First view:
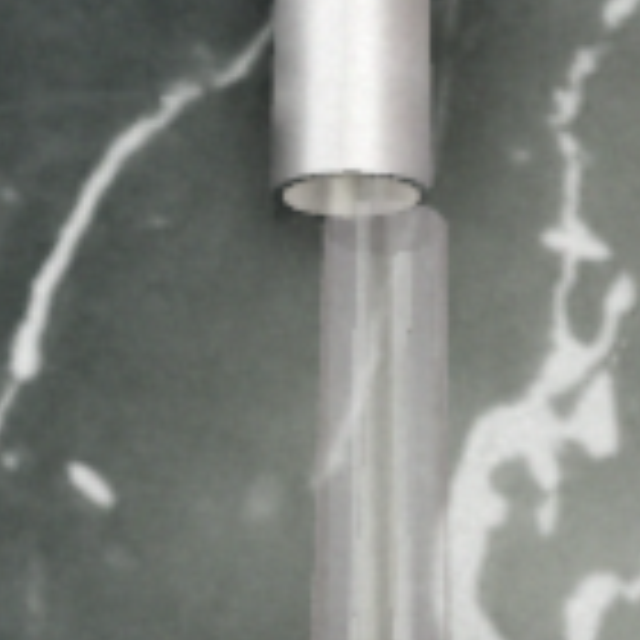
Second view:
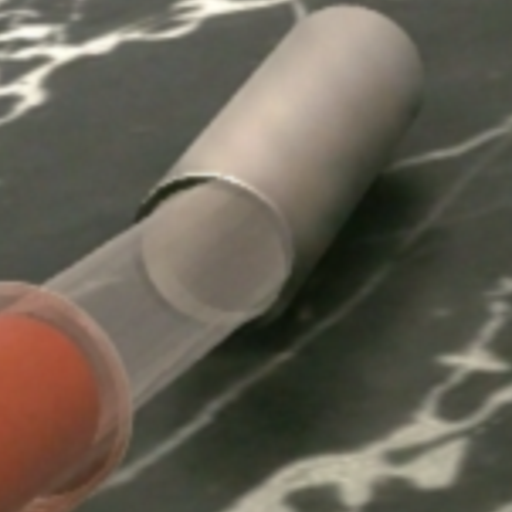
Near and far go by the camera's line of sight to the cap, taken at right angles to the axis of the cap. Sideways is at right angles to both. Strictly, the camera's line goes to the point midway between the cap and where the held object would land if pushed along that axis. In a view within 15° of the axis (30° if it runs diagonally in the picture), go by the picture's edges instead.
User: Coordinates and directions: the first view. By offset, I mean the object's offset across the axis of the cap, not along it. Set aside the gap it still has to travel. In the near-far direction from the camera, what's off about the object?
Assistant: It's too near the camera.
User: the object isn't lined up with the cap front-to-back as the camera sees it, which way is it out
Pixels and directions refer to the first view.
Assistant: forward, toward the camera
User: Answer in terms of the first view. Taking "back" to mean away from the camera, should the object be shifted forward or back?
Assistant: back
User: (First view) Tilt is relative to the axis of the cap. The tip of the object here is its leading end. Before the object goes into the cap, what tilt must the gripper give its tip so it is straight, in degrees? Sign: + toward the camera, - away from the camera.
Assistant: +10°
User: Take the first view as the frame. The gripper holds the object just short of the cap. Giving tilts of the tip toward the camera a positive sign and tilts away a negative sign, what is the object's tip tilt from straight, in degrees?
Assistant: -10°
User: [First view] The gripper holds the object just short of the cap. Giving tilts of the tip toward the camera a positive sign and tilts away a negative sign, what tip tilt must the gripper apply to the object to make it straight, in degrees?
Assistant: +10°
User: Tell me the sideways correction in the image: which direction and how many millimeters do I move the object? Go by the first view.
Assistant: Left, 2.9 mm
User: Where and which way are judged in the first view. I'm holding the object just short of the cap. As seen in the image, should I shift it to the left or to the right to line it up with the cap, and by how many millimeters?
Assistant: To the left, 2.9 mm
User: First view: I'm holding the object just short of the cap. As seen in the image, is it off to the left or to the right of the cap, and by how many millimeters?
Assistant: To the right, 2.9 mm
